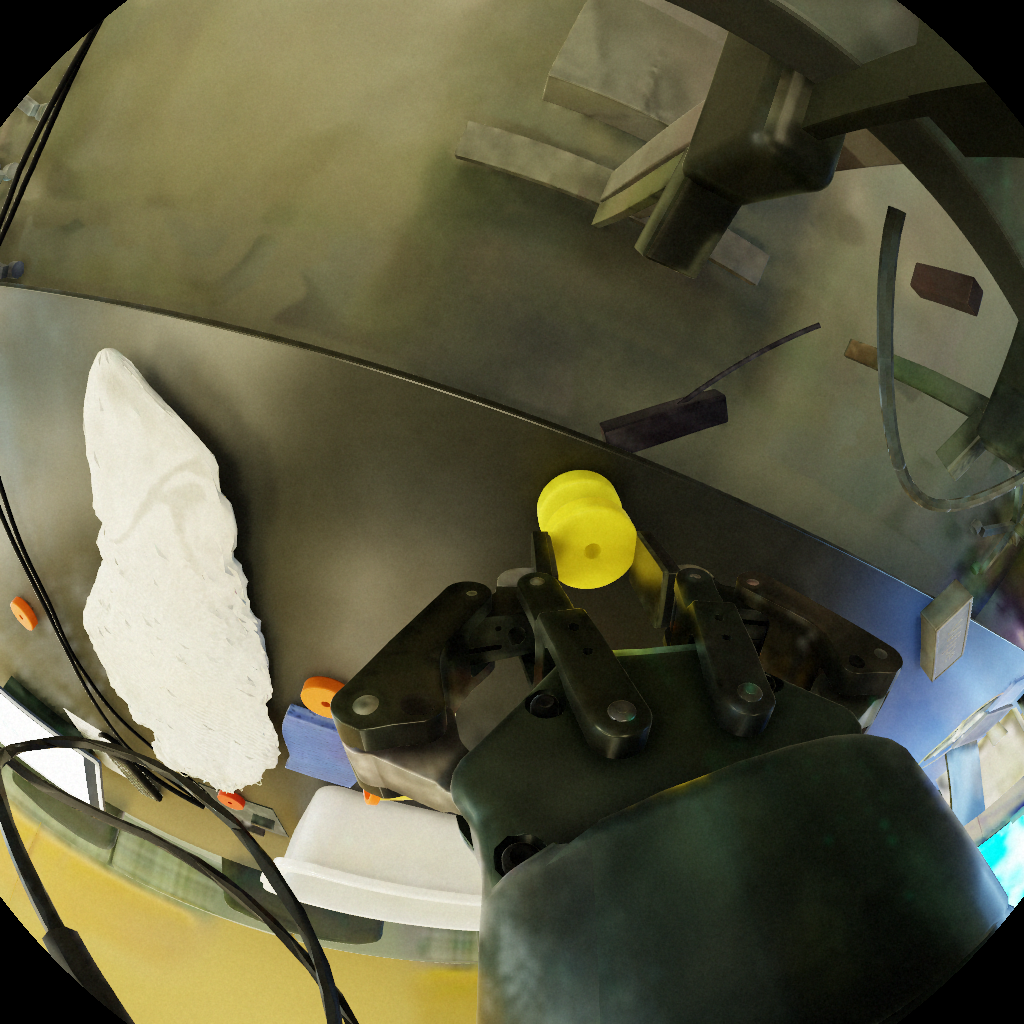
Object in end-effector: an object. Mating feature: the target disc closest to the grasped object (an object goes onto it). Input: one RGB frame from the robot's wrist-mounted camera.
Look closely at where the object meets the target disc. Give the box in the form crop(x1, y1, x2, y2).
crop(510, 450, 660, 600)
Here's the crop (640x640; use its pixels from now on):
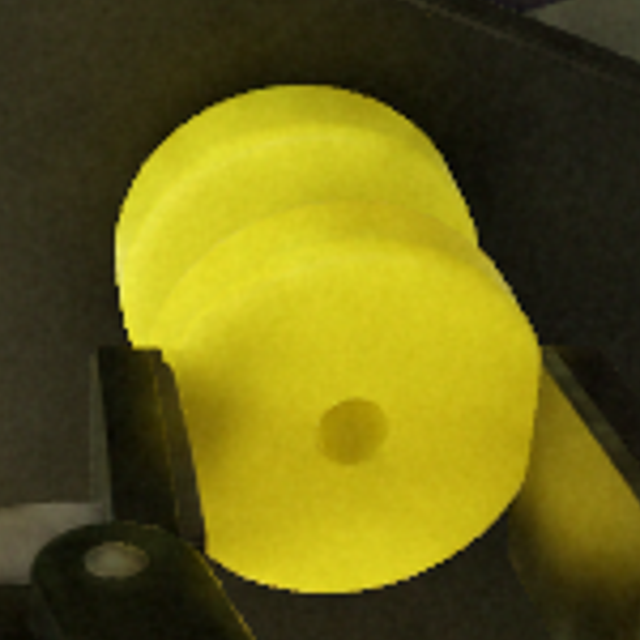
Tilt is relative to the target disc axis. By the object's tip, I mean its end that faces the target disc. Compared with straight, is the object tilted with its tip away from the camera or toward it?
It's tilted with its tip away from the camera.
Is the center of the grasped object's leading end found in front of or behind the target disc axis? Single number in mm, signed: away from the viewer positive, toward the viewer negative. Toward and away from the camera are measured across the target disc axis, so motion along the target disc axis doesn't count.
0.2
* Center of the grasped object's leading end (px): (331, 371)
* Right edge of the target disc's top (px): (478, 238)
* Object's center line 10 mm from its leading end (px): (351, 427)
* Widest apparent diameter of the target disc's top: 361 px
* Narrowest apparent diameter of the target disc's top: 302 px
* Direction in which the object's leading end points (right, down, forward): [-0.03, -0.44, 0.90]
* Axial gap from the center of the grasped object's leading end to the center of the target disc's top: 13.7 mm
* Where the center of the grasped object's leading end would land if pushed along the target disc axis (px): (307, 294)
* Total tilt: 4.5 degrees
